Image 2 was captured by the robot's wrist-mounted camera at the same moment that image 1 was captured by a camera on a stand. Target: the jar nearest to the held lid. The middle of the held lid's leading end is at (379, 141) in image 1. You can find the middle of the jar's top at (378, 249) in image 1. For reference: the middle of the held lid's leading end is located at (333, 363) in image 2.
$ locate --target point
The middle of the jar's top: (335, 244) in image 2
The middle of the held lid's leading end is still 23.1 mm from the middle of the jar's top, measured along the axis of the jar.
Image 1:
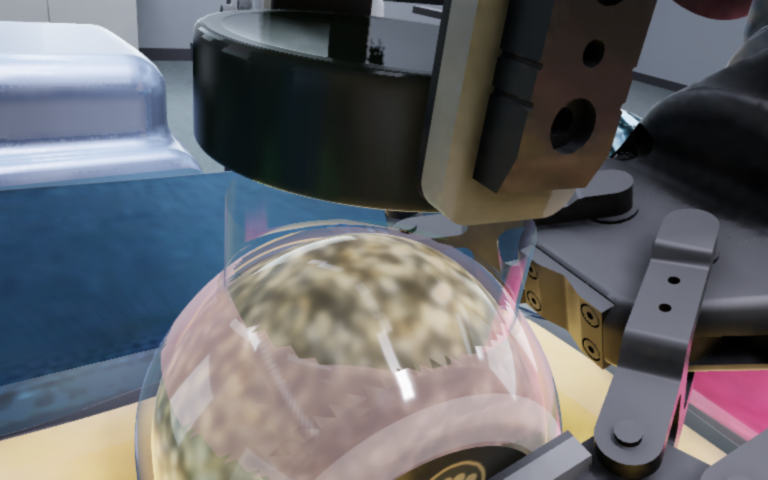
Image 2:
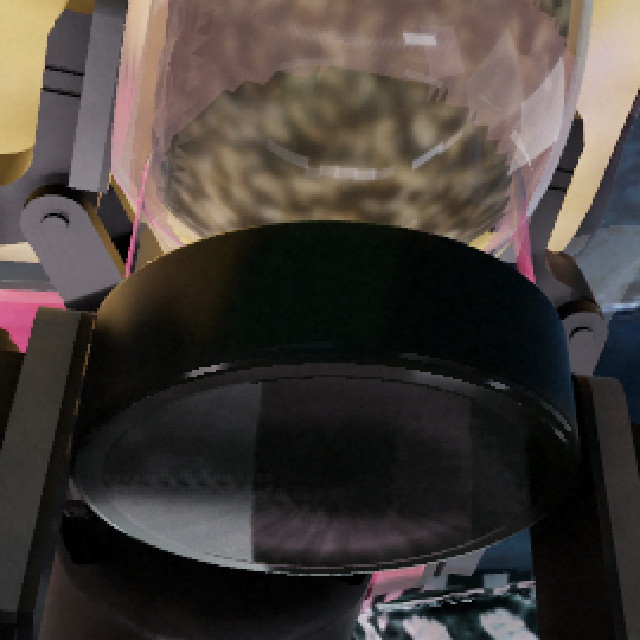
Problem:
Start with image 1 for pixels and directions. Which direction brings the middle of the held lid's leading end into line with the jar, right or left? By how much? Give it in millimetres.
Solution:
right, 2.7 mm
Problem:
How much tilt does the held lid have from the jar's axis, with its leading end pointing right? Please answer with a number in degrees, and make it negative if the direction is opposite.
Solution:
0.9
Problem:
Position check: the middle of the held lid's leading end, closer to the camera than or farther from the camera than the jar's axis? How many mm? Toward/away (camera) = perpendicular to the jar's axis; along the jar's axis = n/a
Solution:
closer, 1.9 mm
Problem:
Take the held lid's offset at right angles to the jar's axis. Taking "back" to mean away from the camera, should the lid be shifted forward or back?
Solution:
back
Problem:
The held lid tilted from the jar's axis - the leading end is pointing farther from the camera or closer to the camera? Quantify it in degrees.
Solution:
closer, 0.1°
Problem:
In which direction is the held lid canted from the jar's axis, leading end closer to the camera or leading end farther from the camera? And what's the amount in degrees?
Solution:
closer, 0.1°
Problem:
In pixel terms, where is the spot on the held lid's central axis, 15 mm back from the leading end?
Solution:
(389, 57)
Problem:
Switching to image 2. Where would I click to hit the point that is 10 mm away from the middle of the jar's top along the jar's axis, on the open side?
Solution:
(333, 298)
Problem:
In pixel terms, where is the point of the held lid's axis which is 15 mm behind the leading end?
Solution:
(330, 463)
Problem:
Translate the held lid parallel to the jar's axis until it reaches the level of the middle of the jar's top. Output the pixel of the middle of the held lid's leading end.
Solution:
(337, 231)
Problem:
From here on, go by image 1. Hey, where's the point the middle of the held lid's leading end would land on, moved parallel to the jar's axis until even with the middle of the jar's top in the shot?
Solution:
(364, 252)
